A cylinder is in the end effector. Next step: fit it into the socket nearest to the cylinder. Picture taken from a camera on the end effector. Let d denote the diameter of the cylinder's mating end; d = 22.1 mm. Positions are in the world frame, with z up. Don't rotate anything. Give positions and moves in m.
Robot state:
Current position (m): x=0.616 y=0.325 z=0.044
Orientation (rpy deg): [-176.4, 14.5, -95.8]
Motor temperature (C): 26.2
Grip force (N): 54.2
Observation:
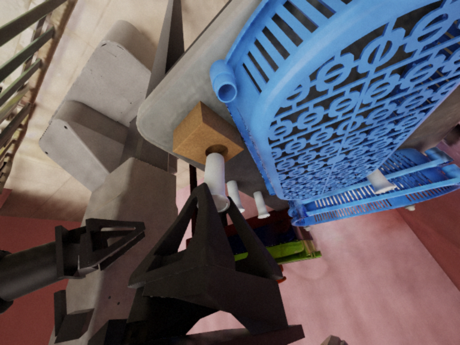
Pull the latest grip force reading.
54.2 N

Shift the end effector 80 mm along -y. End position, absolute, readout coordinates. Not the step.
x=0.616 y=0.245 z=0.044
